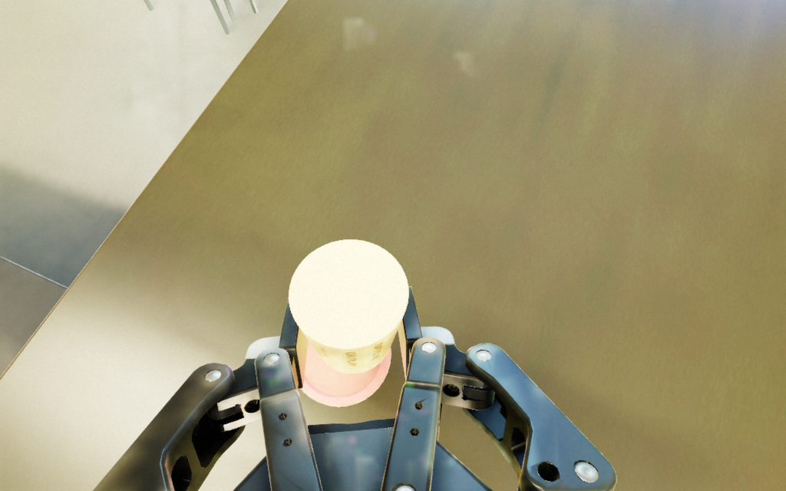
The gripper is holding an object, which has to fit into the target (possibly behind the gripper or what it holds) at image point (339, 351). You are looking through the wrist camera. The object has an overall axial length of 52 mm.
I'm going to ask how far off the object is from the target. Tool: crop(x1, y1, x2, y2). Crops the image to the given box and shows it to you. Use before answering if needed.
crop(240, 220, 470, 450)
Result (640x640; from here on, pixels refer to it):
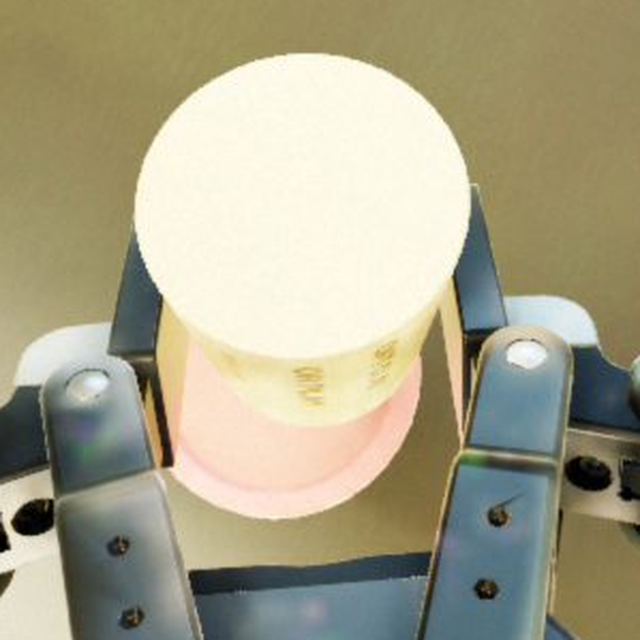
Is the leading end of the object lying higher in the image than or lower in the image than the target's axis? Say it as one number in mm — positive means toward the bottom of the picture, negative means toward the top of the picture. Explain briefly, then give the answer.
Bottom at (317, 319), target at (277, 366)
Gap along the axis ≈ 23.0 mm
Pushed straight in, it lands at (330, 344)
Its miss has a component of 21.6 px toward the top of the picture
Scale that way ≈ 5.27 px/mm
Offset = 21.6 / 5.27 = 4.1 mm
Final answer: -4.1
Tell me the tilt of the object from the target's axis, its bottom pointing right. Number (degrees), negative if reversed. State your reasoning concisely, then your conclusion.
Bottom at (317, 319)
50 mm back along its center line: (304, 201)
If it were straight, that would be at (277, 244)
The difference has a component of 24.9 px right
At about 7.22 px/mm, that's 24.9 / 7.22 = 3.4 mm
Its tail end leans asin(3.4 / 50) = 4° that way, so its bottom points left
Final answer: -4
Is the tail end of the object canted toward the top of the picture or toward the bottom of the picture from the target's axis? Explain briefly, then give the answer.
Bottom at (317, 319)
50 mm back along its center line: (304, 201)
If it were straight, that would be at (277, 244)
The difference has a component of 43.4 px toward the top of the picture
At about 6.99 px/mm, that's 43.4 / 6.99 = 6.2 mm
Its tail end leans asin(6.2 / 50) = 7° that way, so its bottom points toward the bottom of the picture
Final answer: Up
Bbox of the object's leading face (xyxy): [208, 220, 424, 427]
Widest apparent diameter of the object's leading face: 217 px
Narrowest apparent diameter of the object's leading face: 205 px
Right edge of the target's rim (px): (398, 365)
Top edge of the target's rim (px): (283, 249)
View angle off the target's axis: 13°
